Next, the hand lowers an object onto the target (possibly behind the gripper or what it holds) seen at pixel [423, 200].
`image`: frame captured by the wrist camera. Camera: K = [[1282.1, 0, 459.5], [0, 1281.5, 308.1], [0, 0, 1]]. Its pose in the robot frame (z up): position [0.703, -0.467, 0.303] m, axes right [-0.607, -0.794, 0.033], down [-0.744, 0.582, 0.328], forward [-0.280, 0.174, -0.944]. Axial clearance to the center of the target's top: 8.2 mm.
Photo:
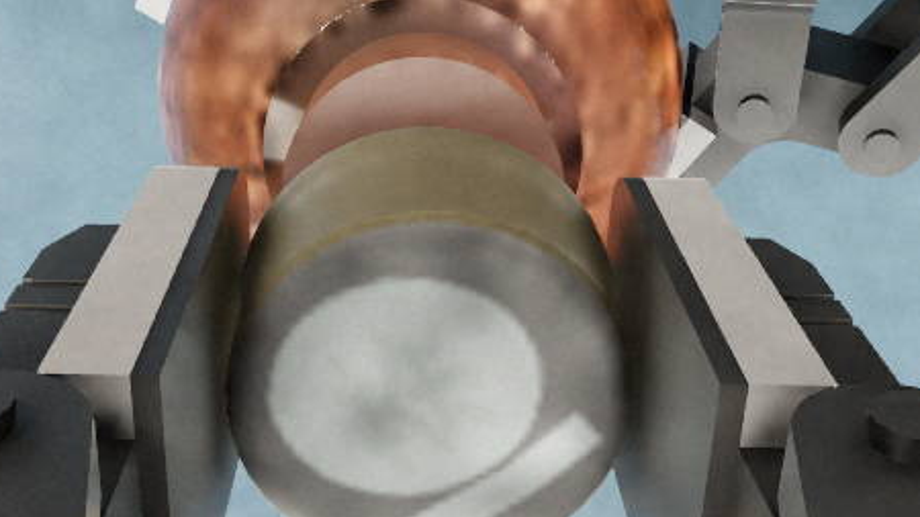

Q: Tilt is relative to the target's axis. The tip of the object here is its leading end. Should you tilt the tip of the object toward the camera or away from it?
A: away
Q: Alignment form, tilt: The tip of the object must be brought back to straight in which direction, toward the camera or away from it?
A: The tip must be brought back 6° away from the camera.
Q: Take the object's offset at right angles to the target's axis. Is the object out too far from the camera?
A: Yes
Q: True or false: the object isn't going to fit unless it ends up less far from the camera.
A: True
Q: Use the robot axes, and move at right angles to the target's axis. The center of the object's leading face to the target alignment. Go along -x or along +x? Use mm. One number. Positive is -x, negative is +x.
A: -5
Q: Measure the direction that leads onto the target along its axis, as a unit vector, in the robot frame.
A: [0.00, 0.00, -1.00]
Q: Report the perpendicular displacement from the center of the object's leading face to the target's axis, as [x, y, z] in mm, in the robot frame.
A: [5.5, -3.9, 0.0]
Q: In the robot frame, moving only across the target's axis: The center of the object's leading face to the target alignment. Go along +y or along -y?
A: -y
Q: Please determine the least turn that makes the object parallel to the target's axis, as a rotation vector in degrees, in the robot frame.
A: [3, 5, 0]
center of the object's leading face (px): (427,303)
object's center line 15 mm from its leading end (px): (431,390)
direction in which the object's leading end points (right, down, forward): [-0.04, -0.43, 0.90]
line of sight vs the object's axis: 25 deg
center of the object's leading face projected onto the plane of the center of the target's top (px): (426,273)
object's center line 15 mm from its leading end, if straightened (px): (429,370)
